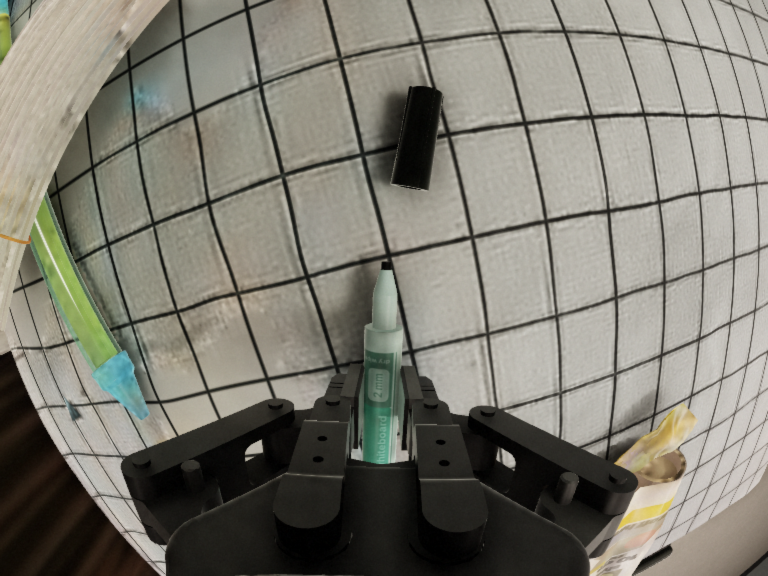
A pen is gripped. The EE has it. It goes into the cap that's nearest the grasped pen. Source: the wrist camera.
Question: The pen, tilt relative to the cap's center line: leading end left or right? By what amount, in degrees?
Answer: Left, 7.9 degrees

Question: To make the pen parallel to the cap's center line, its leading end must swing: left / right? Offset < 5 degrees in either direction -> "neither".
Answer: Right

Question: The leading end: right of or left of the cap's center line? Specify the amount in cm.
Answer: Left, 0.40 cm

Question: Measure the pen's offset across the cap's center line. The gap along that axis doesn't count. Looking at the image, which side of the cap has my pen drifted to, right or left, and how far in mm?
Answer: Left, 4.0 mm

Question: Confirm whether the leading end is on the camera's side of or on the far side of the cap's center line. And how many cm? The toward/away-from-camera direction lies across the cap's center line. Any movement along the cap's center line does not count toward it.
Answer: Unclear from this view: probably between 1.50 cm to the camera's side and 1.20 cm to the far side. I'd look again from closer, or from another side.

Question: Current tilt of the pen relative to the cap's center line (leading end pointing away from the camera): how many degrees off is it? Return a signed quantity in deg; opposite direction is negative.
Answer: 4.0
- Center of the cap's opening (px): [409, 187]
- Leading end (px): [386, 261]
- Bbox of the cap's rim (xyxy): [397, 185, 422, 190]
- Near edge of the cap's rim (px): [410, 187]
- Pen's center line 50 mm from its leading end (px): [382, 376]

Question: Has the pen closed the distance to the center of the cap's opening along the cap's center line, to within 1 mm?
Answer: No
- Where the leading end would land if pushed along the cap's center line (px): [399, 185]
